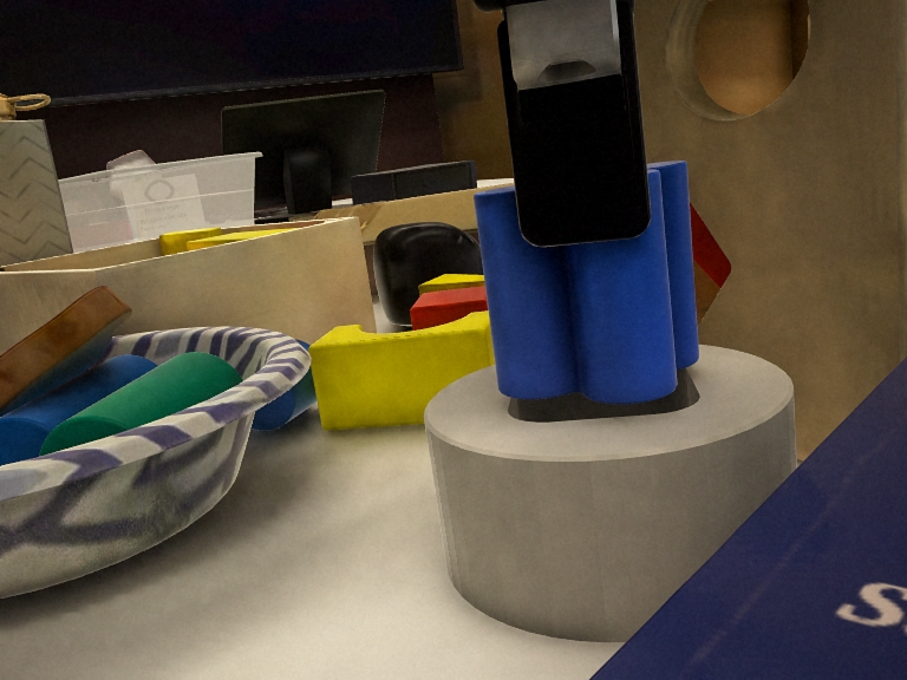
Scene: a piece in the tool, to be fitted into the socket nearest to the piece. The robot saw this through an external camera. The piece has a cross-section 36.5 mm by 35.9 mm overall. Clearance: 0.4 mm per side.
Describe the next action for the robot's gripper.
Twist the piece 22° counterclockwise, as seen from its back end. Then push it straight in.
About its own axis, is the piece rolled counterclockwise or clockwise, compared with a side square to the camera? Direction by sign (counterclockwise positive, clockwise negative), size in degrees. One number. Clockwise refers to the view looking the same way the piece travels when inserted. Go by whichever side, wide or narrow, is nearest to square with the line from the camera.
-22
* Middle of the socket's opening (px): (600, 388)
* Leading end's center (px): (600, 372)
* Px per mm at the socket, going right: 4.9
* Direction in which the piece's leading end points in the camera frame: [0.14, 0.96, 0.24]
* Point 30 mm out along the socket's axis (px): (585, 245)
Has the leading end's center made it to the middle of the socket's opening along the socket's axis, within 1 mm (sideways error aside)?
No
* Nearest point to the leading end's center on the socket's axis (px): (598, 373)
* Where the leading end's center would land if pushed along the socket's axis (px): (601, 387)
